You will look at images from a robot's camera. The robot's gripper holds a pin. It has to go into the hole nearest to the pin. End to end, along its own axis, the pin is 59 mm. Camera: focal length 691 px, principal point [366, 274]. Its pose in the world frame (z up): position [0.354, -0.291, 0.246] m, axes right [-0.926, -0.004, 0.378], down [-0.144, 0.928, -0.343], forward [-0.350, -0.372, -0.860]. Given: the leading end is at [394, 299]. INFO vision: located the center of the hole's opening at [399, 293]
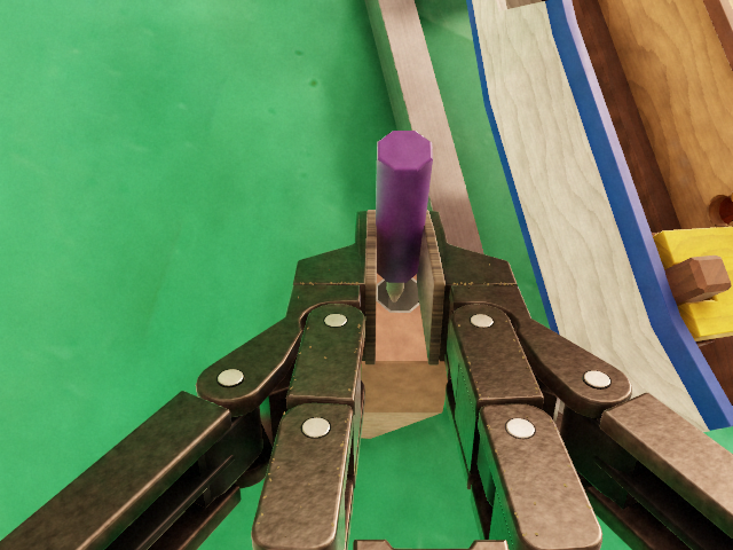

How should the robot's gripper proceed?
Tilt the pin's rear end 5° away from the camera, pivoting on its leading end. Shift the pin 1.3 mm right and 10.9 mm away from the camera. Then guide it straight in.
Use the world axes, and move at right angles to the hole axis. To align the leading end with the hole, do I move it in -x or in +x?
-x
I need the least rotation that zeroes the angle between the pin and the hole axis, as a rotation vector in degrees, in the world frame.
[5, 0, -2]
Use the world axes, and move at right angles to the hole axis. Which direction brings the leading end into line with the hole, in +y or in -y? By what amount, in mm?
-y, 10.4 mm
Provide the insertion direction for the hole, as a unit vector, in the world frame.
[-0.36, 0.27, -0.89]
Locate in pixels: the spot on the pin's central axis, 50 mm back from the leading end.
[402, 178]
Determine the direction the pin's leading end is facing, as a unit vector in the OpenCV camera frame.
[0.00, 0.54, 0.84]
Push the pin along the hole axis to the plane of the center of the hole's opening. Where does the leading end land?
[392, 323]
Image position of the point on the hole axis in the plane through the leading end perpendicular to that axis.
[401, 268]
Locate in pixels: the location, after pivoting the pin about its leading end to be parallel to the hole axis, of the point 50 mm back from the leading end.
[403, 163]
